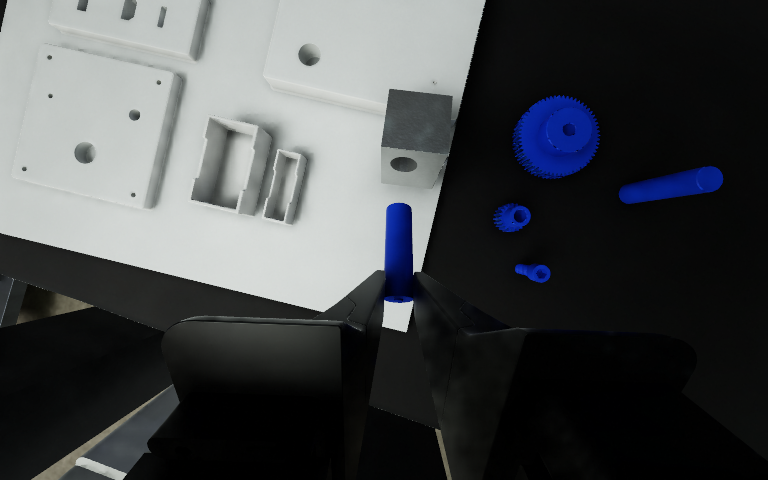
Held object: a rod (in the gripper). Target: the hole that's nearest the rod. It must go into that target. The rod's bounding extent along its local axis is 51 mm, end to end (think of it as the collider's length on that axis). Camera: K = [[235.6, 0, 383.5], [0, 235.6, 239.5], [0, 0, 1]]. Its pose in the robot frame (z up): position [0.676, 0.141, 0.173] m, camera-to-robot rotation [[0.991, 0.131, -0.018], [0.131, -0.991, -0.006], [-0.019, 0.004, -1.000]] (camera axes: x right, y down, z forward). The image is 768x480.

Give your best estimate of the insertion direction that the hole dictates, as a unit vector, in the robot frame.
[-0.01, 0.97, -0.23]

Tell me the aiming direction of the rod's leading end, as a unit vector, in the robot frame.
[-0.09, 0.89, -0.45]

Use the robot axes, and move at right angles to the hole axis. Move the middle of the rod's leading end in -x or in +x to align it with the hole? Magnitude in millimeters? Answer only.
0.0 mm

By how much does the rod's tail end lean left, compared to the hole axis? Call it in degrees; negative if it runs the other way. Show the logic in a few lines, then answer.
Leading end at [398, 209]
50 mm back along its center line: [398, 299]
If it were straight, that would be at [388, 301]
The difference has a component of 9.5 px right
At about 2.07 px/mm, that's 9.5 / 2.07 = 4.6 mm
Its tail end leans asin(4.6 / 50) = 5° that way, so its leading end points left
So: -5

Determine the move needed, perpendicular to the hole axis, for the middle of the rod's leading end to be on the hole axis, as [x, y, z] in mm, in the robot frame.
[0.0, -2.3, -9.6]

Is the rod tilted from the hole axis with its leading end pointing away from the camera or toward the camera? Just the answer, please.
away

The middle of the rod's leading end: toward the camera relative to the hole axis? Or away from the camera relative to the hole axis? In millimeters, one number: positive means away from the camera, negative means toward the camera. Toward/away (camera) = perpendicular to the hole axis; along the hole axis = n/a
-9.8

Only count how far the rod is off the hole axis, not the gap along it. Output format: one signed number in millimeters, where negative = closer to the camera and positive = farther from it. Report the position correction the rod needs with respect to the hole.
9.8

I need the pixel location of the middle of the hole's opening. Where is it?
[403, 164]

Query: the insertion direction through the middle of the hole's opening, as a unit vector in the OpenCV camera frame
[0.12, -0.97, 0.22]

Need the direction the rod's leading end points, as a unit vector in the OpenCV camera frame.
[0.03, -0.89, 0.45]

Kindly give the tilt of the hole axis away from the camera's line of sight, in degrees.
59 deg

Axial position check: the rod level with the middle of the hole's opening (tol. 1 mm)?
no

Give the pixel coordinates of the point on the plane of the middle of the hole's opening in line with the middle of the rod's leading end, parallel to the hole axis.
[405, 156]
